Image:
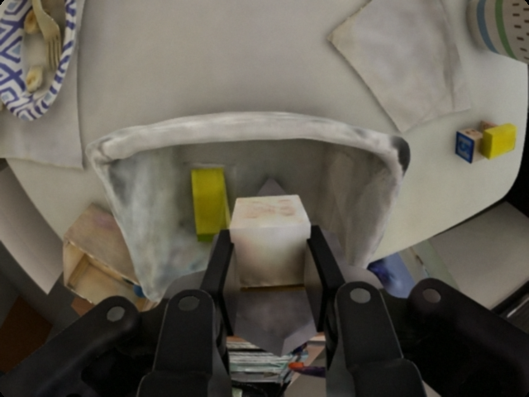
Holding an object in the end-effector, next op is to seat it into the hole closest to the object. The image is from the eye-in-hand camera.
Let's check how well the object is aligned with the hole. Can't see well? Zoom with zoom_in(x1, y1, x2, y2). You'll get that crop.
zoom_in(170, 167, 400, 397)
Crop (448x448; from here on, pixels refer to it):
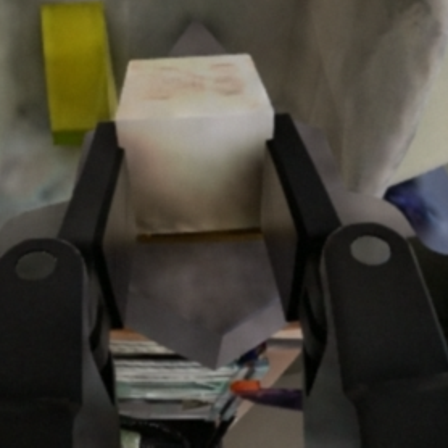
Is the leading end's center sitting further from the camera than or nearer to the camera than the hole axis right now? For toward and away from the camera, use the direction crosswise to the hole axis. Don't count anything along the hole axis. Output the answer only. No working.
Nearer
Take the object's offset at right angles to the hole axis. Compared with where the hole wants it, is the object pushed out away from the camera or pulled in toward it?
Pulled in
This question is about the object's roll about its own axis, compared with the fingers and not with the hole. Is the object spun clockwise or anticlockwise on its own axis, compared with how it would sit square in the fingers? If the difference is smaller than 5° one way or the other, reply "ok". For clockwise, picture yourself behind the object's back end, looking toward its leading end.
ok
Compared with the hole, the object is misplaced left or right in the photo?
Left
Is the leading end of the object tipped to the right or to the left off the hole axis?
Right
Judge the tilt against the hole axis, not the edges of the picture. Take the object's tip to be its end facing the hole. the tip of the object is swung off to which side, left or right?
right
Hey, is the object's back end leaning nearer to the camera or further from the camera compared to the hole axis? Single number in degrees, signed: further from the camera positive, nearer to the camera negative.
11
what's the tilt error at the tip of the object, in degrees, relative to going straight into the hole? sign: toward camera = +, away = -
+11°
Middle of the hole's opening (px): [210, 184]
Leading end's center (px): [196, 191]
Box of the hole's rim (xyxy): [145, 140, 282, 236]
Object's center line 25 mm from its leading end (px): [192, 96]
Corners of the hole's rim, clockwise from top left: [150, 142], [262, 140], [282, 232], [145, 236]
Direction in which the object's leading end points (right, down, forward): [0.05, 0.93, 0.37]
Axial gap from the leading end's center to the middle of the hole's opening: 12 mm
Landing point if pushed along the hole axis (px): [195, 220]
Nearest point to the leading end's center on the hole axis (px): [212, 154]
